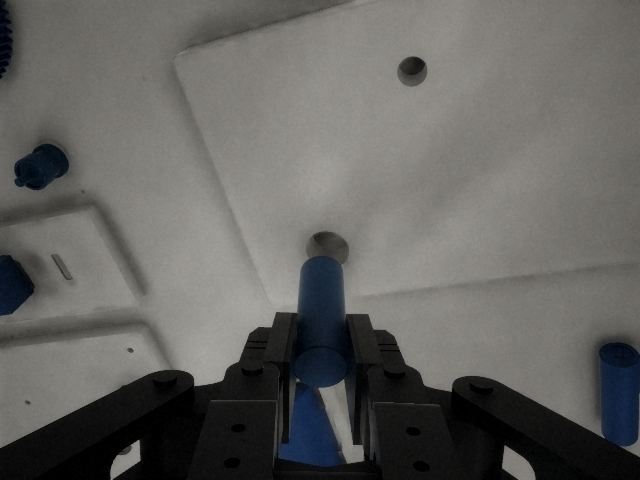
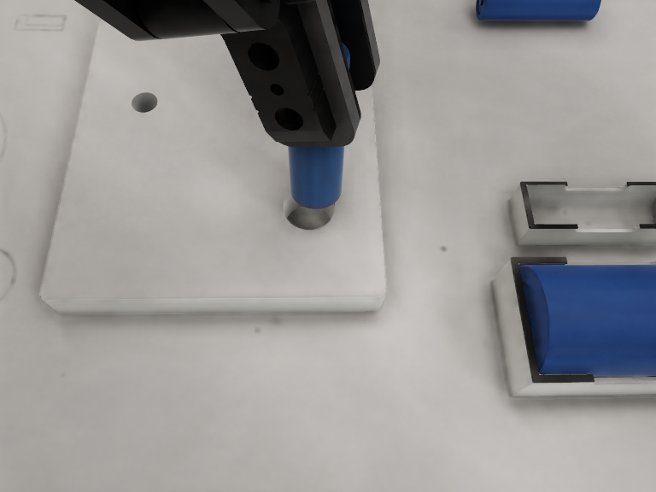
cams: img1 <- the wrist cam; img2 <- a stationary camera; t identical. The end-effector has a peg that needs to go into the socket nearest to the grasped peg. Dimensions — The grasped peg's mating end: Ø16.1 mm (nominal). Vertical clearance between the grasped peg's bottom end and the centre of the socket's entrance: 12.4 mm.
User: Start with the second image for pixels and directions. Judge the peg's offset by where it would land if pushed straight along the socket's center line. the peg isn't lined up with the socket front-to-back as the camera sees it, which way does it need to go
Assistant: back, away from the camera
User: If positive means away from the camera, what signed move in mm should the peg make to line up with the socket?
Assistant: +0.9 mm
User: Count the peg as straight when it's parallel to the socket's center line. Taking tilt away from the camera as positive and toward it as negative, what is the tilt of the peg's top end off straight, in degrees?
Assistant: +9°
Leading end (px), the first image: x=321, y=273
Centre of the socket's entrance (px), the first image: x=327, y=250
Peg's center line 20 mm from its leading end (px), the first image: x=321, y=305
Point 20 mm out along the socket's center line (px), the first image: x=319, y=280
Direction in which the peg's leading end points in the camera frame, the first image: [0.01, -0.47, 0.88]
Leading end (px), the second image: x=316, y=189
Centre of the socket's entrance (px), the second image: x=309, y=206
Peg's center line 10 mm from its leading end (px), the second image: x=315, y=167
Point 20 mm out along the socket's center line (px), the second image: x=309, y=173
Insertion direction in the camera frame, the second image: [-0.04, 0.43, 0.90]
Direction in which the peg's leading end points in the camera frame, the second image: [-0.01, 0.57, 0.82]
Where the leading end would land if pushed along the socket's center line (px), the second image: x=315, y=209
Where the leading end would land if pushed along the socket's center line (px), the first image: x=326, y=255
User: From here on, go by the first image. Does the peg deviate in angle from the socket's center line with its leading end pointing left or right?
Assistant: Left
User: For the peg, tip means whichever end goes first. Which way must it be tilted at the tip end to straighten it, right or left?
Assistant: right
